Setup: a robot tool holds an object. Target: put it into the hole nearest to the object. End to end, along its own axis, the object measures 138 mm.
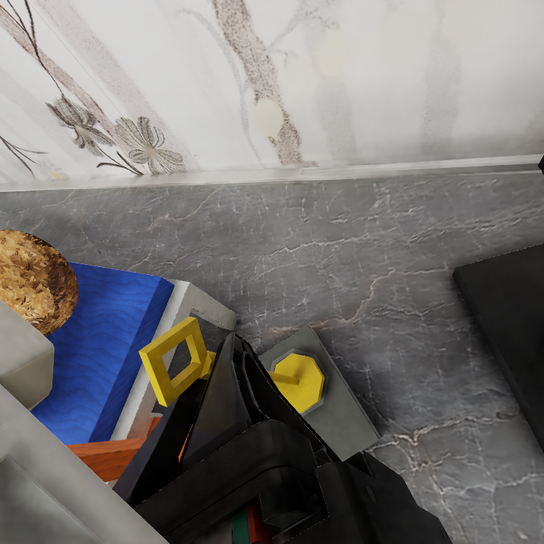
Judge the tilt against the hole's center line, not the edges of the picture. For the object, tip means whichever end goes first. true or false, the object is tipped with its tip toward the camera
true
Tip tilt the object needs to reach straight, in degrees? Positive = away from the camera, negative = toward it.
+8°
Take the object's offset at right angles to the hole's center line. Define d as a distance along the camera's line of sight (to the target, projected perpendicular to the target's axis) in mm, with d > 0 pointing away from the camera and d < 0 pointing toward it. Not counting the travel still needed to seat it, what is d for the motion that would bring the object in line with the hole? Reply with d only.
3.1
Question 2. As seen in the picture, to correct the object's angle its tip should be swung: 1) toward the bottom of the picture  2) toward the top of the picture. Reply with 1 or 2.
1
